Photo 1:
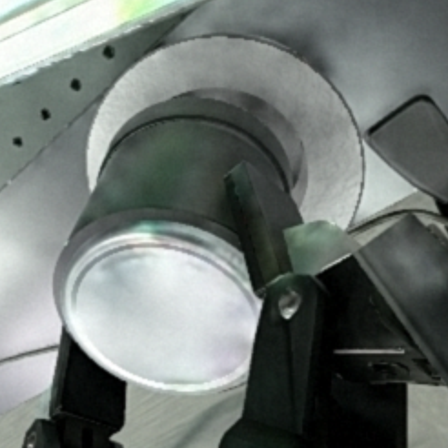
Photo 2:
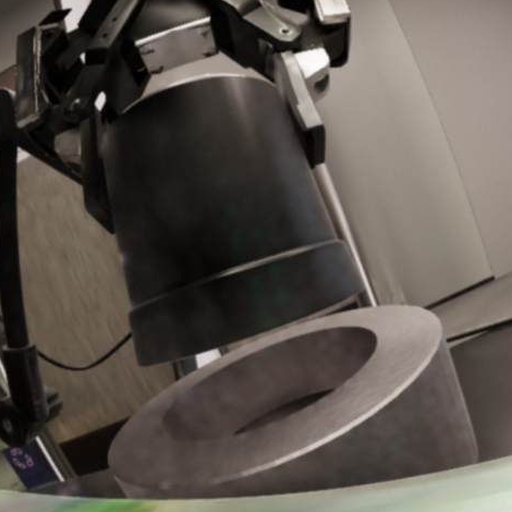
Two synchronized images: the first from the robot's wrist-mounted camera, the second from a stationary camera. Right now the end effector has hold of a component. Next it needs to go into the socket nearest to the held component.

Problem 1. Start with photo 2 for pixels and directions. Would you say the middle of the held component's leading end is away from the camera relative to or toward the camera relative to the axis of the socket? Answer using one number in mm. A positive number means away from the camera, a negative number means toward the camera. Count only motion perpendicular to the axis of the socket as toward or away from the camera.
-5.8

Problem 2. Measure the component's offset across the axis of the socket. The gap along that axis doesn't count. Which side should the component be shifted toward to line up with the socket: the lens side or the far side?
the far side

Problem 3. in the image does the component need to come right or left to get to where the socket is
left

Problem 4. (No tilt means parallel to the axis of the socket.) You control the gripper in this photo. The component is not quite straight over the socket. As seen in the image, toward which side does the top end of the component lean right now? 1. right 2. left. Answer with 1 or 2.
1

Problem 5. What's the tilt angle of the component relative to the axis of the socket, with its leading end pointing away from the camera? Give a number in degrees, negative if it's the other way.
-6
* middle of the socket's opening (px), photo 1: [212, 177]
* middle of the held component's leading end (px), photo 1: [192, 187]
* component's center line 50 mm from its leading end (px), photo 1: [176, 266]
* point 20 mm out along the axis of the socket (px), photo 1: [207, 194]
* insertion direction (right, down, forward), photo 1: [0.27, -0.32, 0.91]
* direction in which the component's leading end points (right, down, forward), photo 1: [0.22, -0.43, 0.87]
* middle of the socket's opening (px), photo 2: [266, 376]
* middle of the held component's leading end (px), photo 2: [252, 326]
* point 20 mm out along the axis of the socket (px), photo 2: [242, 322]
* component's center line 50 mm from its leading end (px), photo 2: [204, 177]
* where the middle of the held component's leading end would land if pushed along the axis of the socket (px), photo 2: [274, 378]
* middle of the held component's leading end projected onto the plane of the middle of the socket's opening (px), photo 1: [199, 172]
